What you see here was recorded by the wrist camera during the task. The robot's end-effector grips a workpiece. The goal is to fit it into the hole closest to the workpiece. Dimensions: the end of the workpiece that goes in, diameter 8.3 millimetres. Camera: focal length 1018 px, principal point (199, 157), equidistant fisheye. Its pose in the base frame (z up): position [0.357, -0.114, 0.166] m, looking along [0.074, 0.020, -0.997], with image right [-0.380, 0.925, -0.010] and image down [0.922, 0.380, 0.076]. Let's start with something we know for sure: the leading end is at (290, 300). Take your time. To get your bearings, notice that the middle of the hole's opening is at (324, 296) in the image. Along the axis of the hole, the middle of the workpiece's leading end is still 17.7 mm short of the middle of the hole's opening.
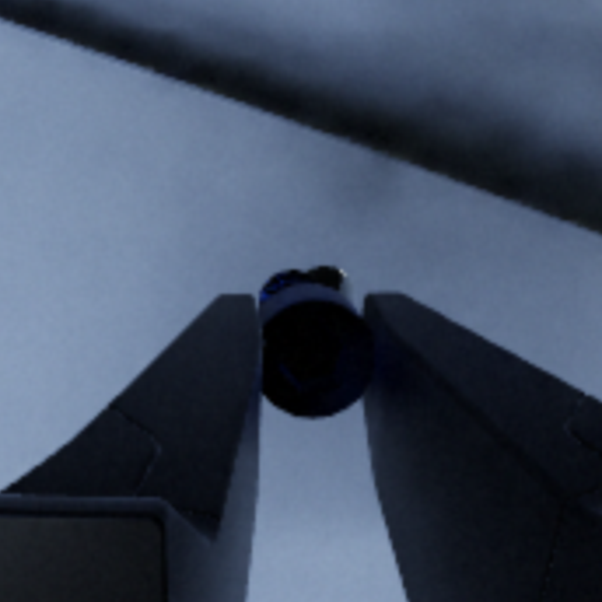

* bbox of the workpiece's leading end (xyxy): [258, 268, 322, 331]
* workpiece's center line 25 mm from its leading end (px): (311, 351)
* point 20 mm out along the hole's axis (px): (341, 329)
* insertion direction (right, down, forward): [0.01, -0.08, 1.00]
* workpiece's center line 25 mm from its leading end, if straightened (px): (309, 351)
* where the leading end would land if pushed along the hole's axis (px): (281, 274)
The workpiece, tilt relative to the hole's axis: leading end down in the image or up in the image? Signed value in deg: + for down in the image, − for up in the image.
-0.1
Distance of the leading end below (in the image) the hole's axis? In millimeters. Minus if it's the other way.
-3.4
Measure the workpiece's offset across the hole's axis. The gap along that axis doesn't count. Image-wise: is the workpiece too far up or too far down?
Too far up
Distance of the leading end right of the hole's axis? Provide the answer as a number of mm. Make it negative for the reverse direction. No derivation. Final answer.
-6.4
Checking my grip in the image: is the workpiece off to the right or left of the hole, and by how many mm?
Left, 6.4 mm
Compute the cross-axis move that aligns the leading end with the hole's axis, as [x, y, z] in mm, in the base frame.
[0.7, 7.2, 0.0]
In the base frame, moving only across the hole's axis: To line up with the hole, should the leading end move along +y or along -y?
+y
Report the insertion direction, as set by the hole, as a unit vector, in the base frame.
[0.00, 0.00, -1.00]
